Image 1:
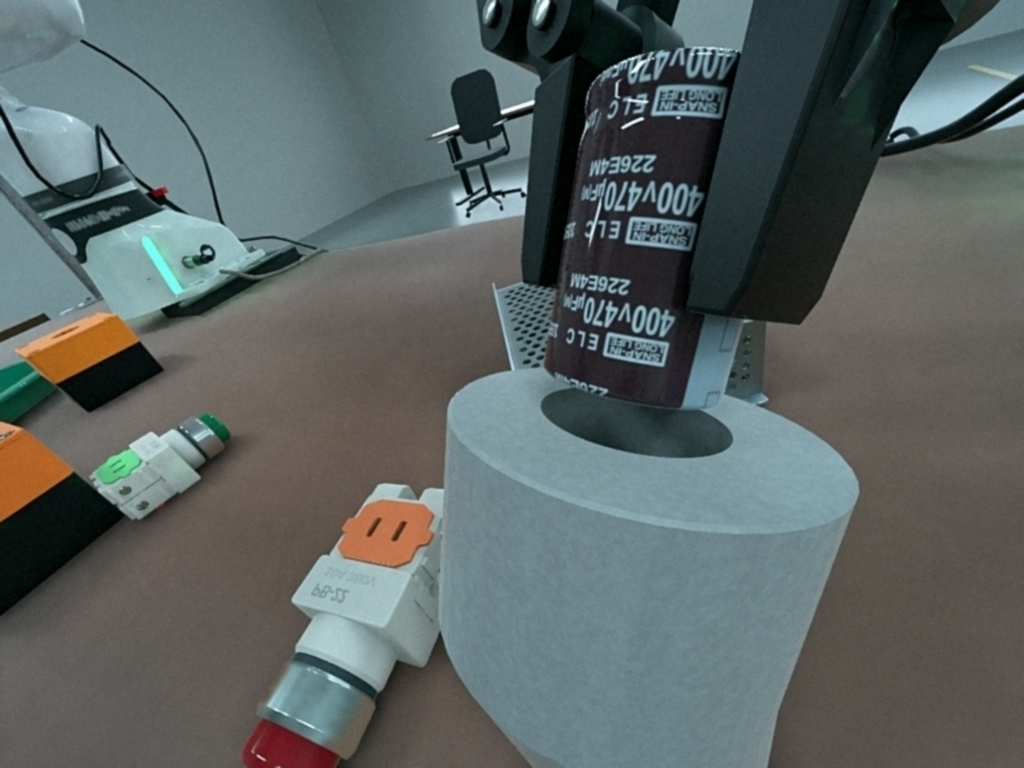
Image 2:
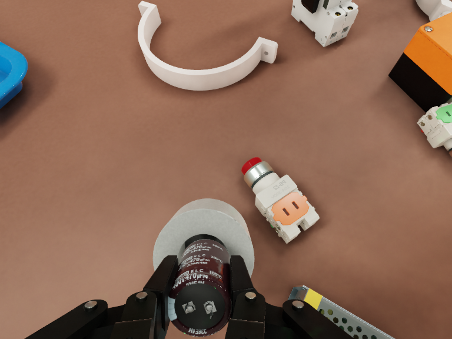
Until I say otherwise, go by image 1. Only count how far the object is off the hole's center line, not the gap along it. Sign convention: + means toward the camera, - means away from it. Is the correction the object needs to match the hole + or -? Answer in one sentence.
The correction is +.

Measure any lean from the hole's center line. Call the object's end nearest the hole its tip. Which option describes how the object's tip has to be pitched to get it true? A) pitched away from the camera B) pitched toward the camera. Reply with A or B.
A

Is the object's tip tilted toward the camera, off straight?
Yes.

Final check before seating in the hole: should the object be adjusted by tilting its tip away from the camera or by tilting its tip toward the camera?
It should be adjusted by tilting its tip 4° away from the camera.

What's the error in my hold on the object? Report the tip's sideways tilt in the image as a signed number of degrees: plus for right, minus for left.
-2°

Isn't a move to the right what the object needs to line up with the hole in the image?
Yes

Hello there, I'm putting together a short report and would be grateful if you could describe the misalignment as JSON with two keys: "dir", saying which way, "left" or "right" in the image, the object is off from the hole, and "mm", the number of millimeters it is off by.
{"dir": "left", "mm": 1.8}

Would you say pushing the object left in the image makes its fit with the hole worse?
Yes
